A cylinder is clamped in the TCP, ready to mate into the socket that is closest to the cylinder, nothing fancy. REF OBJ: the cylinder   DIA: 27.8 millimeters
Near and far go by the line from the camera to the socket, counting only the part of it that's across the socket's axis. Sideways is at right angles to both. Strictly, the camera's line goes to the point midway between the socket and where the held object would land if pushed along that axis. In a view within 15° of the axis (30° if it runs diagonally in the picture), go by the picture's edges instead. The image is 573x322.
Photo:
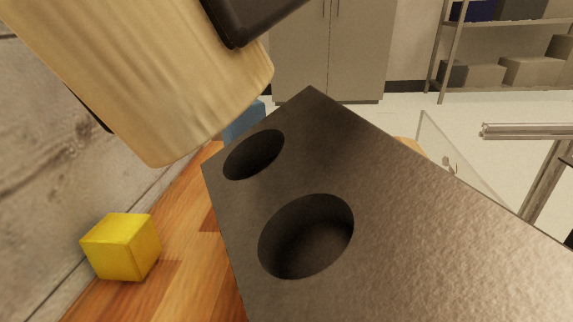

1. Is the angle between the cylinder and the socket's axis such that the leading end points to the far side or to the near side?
Near side

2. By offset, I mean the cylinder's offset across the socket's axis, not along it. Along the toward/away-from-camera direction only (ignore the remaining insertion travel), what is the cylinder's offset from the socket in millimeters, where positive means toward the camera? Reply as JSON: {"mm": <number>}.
{"mm": 2.5}

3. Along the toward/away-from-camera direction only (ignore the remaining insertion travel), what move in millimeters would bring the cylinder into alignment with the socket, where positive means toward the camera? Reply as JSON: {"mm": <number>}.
{"mm": -2.5}

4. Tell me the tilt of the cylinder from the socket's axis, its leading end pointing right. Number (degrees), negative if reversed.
+1

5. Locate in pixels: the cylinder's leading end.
[209, 116]

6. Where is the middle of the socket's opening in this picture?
[302, 233]

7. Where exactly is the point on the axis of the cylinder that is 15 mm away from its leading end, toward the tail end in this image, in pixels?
[143, 29]

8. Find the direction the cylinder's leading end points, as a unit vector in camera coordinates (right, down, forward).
[0.52, 0.63, 0.58]

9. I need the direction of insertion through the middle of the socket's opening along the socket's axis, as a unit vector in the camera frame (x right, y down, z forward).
[0.46, 0.56, 0.69]

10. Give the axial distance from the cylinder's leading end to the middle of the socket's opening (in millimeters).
39.8 mm

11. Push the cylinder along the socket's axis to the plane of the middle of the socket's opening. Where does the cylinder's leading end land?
[301, 241]
